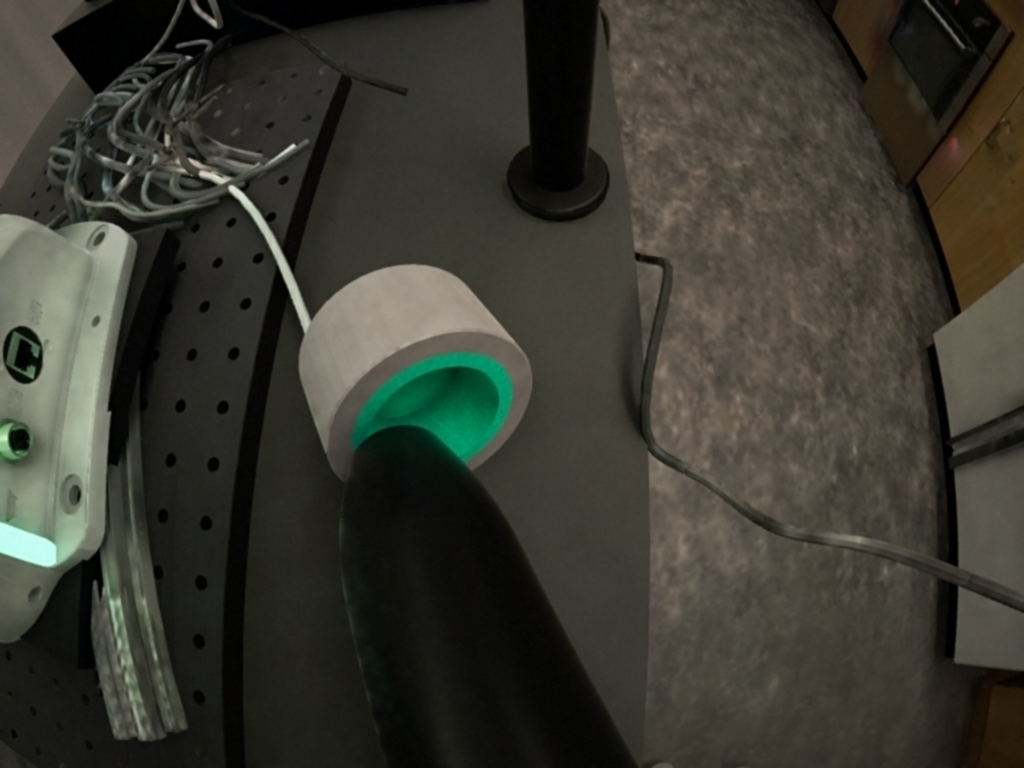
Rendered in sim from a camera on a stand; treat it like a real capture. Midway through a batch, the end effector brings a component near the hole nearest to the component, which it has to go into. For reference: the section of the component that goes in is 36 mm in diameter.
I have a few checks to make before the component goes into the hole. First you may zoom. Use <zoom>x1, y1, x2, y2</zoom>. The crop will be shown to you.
<zoom>90, 158, 700, 768</zoom>
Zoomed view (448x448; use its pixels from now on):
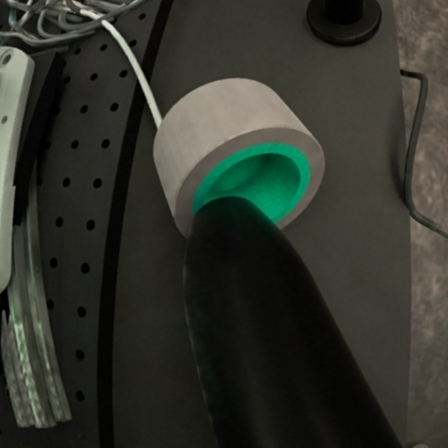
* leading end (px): [225, 221]
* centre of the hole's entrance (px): [254, 195]
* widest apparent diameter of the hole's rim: 105 px
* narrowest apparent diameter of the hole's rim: 66 px
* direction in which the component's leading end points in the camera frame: [-0.36, -0.56, 0.75]
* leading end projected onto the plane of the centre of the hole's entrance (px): [221, 213]

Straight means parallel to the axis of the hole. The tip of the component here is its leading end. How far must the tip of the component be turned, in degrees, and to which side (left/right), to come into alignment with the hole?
6.2 degrees, left

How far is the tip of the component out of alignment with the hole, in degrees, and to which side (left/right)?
6.2 degrees, right

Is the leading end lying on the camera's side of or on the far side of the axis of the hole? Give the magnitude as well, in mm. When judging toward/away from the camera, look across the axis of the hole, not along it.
0 mm

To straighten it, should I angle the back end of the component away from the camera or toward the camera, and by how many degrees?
Away from the camera, 9.8 degrees

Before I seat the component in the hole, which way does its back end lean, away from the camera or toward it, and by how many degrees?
Toward the camera, by 9.8 degrees.
